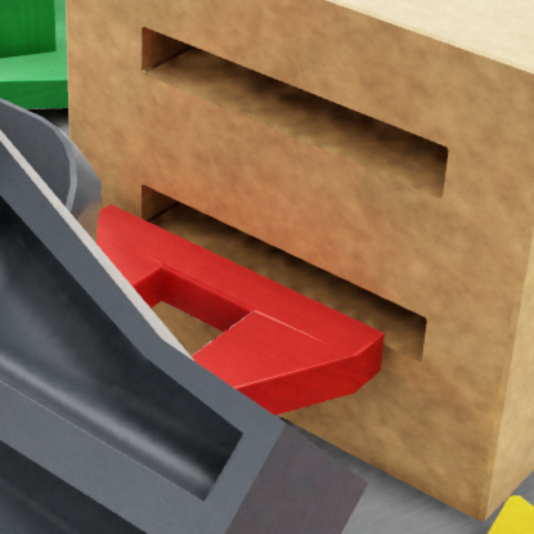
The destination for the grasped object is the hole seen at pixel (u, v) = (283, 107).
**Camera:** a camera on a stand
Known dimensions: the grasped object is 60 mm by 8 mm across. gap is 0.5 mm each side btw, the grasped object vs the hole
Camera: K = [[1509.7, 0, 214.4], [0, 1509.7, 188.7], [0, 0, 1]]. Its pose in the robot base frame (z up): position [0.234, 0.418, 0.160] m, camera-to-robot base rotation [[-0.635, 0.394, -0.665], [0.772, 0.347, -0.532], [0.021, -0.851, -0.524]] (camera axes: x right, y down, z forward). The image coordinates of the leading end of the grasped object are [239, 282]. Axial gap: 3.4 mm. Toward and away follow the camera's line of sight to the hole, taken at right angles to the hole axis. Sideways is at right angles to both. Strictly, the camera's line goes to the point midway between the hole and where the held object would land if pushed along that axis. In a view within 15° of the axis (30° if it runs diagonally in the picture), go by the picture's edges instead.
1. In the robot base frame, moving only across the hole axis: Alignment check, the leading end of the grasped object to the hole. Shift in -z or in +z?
+z

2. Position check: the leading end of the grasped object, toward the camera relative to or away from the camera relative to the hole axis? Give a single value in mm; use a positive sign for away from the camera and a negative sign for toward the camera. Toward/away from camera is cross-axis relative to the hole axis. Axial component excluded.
29

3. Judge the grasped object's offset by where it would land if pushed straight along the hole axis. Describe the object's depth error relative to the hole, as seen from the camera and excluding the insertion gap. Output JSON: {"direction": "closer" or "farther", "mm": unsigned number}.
{"direction": "farther", "mm": 29}

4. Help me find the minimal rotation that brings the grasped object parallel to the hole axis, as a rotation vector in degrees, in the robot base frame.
[0, 0, 0]

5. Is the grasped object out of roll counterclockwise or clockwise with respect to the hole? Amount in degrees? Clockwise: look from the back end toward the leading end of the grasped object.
counterclockwise, 1°

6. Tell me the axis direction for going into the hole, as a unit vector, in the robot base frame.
[-1.00, 0.00, 0.00]
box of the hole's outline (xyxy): [141, 25, 448, 199]
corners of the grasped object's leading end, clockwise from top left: [110, 202], [385, 332], [381, 371], [111, 239]
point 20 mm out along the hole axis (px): [204, 154]
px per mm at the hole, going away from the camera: 4.5
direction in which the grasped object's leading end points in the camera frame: [0.63, -0.39, 0.67]
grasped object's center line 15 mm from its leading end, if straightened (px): [183, 321]
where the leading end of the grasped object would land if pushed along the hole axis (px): [251, 274]
